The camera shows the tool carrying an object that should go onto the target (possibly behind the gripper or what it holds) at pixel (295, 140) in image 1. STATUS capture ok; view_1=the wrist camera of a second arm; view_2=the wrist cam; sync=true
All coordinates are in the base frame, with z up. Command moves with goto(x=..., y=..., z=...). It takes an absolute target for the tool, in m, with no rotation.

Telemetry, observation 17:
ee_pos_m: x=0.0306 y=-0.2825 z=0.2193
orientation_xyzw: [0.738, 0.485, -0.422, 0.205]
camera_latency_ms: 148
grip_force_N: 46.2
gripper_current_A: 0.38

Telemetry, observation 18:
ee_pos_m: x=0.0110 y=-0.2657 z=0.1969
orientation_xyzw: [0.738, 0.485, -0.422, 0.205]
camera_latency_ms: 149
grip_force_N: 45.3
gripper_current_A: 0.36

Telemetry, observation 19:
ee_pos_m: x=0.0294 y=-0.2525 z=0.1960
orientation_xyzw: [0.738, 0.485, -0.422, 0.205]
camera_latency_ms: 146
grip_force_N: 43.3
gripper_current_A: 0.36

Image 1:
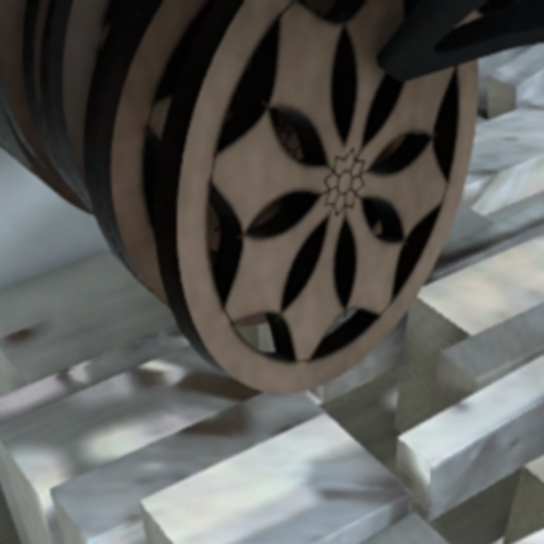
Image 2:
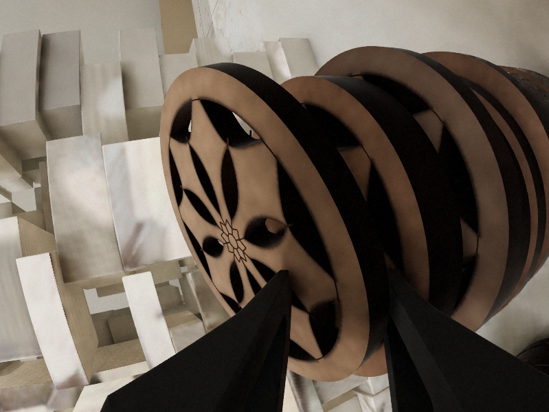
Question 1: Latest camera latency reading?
146 ms

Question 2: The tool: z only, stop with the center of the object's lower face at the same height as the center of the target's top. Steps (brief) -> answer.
Now at x=0.0294 y=-0.2525 z=0.1960
Move by x=0.0000 y=0.0000 z=-0.0250
x: 0.0294 + 0.0000 = 0.0294
y: -0.2525 + 0.0000 = -0.2525
z: 0.1960 - 0.0250 = 0.1710
=> goto(x=0.0294, y=-0.2525, z=0.1710)

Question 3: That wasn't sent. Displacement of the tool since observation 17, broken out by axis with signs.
x=-0.0012 y=0.0300 z=-0.0233
